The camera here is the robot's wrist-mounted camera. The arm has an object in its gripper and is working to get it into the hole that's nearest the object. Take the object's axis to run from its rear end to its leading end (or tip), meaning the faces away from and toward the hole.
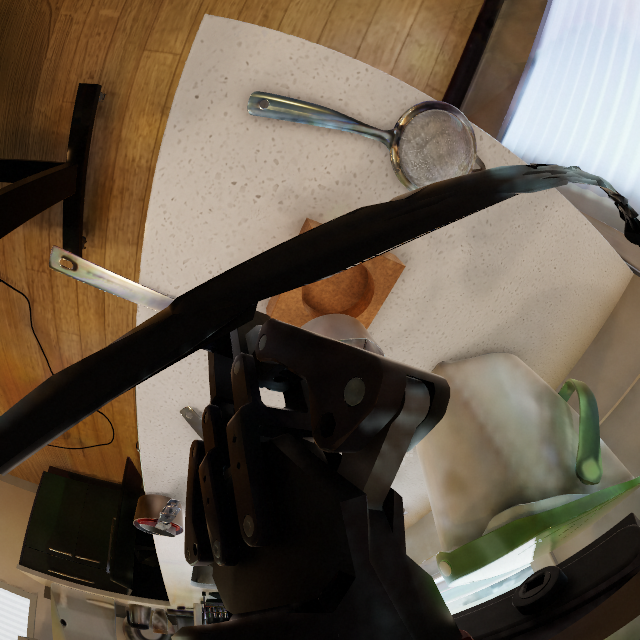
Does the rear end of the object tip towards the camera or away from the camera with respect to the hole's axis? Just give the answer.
Away
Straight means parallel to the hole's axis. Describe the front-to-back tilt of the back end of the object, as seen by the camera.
Leaning away from the camera
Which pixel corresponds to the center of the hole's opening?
(338,293)
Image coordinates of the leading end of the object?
(328,346)
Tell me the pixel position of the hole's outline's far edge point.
(348,321)
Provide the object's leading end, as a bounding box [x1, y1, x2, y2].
[287, 312, 367, 376]
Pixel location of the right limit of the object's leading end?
(366,330)
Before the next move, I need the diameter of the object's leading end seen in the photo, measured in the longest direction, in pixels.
82 px
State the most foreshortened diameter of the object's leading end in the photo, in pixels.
60 px
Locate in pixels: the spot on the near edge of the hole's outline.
(327,261)
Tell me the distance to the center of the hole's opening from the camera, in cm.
24.6 cm
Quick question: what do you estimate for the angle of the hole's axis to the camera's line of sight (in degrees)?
33 deg
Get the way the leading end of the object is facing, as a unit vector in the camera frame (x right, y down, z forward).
[-0.23, -0.58, 0.78]
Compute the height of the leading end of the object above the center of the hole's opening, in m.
0.0539 m
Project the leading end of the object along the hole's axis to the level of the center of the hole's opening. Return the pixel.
(314,302)
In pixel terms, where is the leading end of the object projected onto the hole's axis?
(357,336)
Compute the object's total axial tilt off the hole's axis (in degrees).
3 deg
